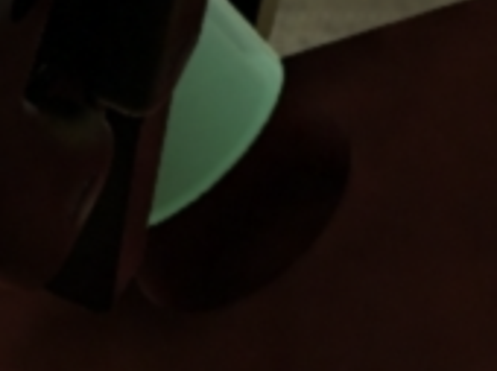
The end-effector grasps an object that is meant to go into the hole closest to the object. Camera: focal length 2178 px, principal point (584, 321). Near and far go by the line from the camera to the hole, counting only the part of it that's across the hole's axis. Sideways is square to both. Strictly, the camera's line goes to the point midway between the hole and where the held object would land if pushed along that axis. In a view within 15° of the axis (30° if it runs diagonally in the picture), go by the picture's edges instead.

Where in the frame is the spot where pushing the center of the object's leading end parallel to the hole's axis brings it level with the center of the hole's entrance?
(231, 183)

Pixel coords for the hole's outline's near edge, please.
(297, 260)

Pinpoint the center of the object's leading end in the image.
(190, 142)

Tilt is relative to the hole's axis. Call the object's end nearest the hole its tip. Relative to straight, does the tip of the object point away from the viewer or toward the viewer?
toward

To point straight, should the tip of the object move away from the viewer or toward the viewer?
away

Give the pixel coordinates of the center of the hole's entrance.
(239, 202)

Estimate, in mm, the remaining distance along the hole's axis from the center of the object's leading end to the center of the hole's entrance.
7.0 mm

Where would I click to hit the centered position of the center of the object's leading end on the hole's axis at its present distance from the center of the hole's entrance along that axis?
(198, 161)

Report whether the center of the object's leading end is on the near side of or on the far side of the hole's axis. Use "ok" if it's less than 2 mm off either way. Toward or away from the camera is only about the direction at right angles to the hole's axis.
Far side

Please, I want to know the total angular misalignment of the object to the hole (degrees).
13°
